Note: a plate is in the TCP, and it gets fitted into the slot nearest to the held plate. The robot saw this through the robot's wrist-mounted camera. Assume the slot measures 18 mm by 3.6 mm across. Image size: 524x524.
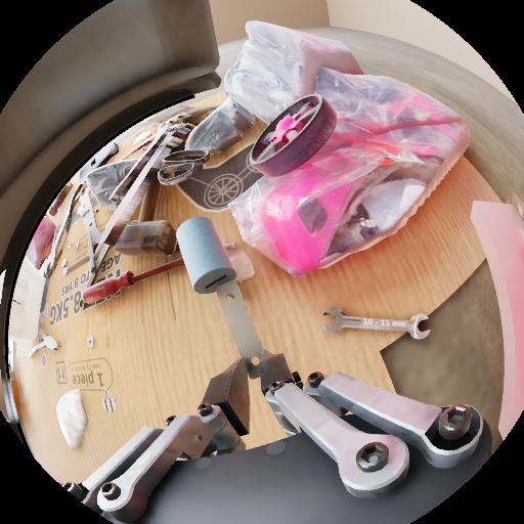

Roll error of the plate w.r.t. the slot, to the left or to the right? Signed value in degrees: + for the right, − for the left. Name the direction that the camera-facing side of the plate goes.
3
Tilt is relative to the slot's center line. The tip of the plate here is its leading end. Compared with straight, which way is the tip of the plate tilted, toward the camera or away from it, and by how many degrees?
Toward the camera, 6°
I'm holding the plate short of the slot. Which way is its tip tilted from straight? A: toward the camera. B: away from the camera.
A
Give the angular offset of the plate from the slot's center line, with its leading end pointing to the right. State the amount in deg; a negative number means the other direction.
4
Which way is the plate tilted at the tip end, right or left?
Right
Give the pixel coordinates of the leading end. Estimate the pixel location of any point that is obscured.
(225, 283)
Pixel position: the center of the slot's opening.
(215, 281)
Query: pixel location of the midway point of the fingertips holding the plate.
(254, 356)
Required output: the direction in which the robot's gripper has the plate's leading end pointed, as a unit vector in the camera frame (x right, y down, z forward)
[-0.38, -0.85, 0.36]
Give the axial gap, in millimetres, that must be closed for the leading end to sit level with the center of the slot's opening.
3.5 mm
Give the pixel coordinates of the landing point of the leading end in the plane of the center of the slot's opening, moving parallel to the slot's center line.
(223, 279)
